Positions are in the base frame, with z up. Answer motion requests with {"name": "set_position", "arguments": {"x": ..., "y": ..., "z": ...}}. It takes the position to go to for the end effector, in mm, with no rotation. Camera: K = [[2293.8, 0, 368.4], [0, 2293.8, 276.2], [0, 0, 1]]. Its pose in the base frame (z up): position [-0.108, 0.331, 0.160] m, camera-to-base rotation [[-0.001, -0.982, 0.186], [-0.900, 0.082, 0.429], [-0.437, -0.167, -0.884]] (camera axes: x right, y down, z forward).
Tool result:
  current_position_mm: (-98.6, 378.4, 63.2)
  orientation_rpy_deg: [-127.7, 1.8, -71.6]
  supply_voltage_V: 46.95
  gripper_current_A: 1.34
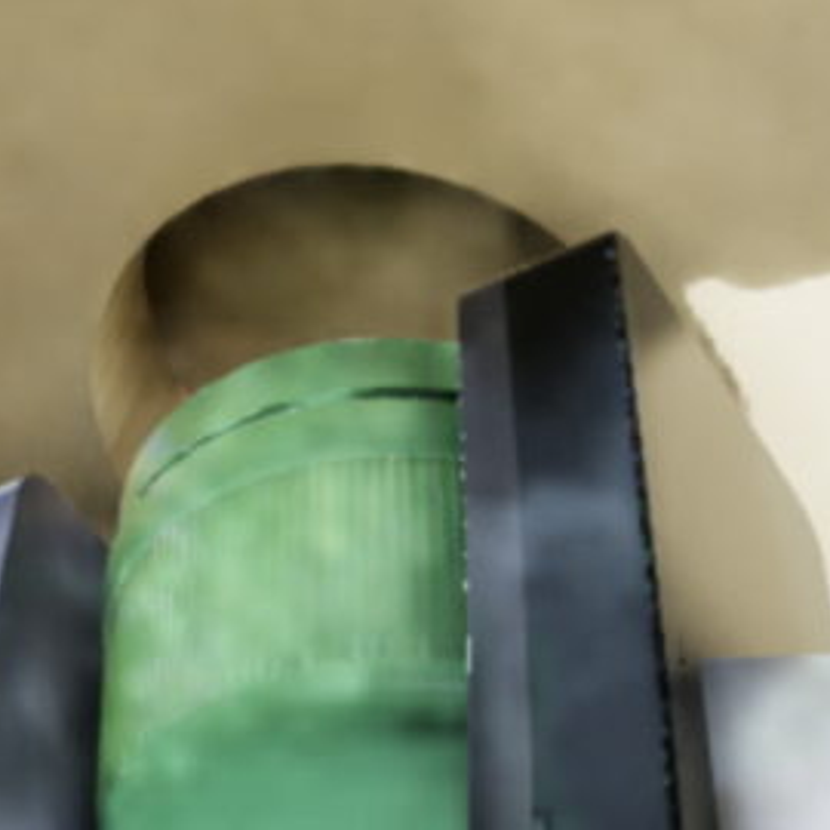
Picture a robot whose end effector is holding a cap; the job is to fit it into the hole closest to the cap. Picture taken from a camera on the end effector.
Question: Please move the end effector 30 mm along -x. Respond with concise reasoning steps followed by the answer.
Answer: Now at (-98.6, 378.4, 63.2)
Move by (-30.0, 0.0, 0.0)
x: -98.6 - 30.0 = -128.6
y: 378.4 + 0.0 = 378.4
z: 63.2 + 0.0 = 63.2
So: {"name": "set_position", "arguments": {"x": -128.6, "y": 378.4, "z": 63.2}}
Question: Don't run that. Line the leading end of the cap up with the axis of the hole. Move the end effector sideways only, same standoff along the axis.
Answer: {"name": "set_position", "arguments": {"x": -98.1, "y": 380.1, "z": 64.0}}
